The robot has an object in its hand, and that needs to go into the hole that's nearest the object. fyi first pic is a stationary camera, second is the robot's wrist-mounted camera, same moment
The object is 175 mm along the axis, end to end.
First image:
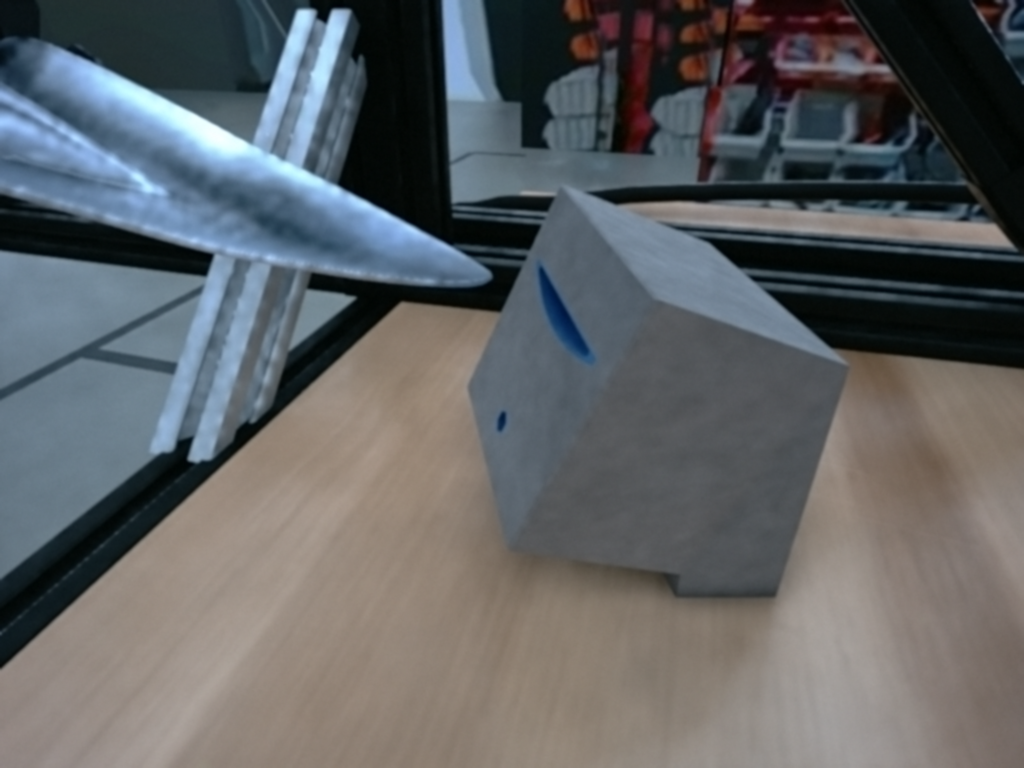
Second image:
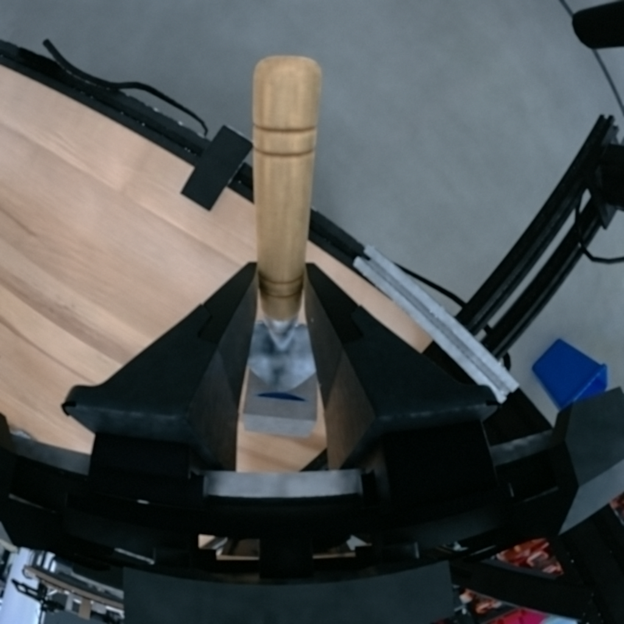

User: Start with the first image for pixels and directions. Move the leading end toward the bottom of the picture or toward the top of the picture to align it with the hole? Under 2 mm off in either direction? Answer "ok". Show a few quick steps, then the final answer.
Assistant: Leading end at (491, 276), hole at (557, 313)
Gap along the axis ≈ 14.3 mm
Pushed straight in, it lands at (565, 300)
Its miss has a component of 15.6 px toward the top of the picture
Scale that way ≈ 5.74 px/mm
Offset = 15.6 / 5.74 = 2.7 mm
So: down
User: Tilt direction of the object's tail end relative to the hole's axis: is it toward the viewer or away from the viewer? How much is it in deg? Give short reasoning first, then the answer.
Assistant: Leading end at (491, 276)
50 mm back along its center line: (146, 178)
If it were straight, that would be at (153, 167)
The difference has a component of 6.7 px toward the viewer
At about 1.6 px/mm, that's 6.7 / 1.6 = 4.2 mm
Its tail end leans asin(4.2 / 50) = 5° that way, so its leading end points away from the viewer
So: toward, 5°
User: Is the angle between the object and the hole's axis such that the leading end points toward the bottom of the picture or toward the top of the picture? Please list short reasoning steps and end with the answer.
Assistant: Leading end at (491, 276)
50 mm back along its center line: (146, 178)
If it were straight, that would be at (153, 167)
The difference has a component of 13.1 px toward the bottom of the picture
At about 7.7 px/mm, that's 13.1 / 7.7 = 1.7 mm
Its tail end leans asin(1.7 / 50) = 2° that way, so its leading end points toward the top of the picture
So: up
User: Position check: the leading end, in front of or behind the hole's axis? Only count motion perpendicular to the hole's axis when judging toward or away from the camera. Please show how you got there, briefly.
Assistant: The first image: leading end at (491, 276), hole at (557, 313)
The second image: leading end at (282, 391), hole at (281, 395)
Let g be the gap along the axis, d the offset away from the first image's camera, and s the offset downward in the first image
s ≈ -2.7 mm
In the first image it looks 12.3 mm out along the axis: 0.91 g + 0.42 d + 0.01 s = 12.3
In the second image it looks -0.1 mm across the axis (right is positive): 0.89 d - 0.46 s = -0.1
Solving: g = 14.2 mm, d = -1.5 mm
So: in front
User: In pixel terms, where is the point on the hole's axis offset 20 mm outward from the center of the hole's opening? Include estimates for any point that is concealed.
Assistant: (452, 281)
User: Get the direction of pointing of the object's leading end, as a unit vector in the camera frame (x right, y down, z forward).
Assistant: [0.87, 0.17, 0.46]
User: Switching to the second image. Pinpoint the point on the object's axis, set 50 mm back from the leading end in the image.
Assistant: (281, 348)
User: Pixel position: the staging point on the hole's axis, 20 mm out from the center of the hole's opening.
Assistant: (284, 383)
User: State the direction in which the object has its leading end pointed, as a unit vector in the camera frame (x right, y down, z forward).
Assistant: [-0.08, 0.64, 0.76]
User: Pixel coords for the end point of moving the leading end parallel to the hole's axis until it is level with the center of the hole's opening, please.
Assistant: (280, 400)
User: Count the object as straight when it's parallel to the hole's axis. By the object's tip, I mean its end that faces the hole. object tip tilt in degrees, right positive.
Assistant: 5
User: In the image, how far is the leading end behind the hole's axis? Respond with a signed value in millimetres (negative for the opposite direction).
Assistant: -3.1
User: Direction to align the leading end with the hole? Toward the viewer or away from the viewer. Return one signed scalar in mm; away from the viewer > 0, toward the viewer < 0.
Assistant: +3.1
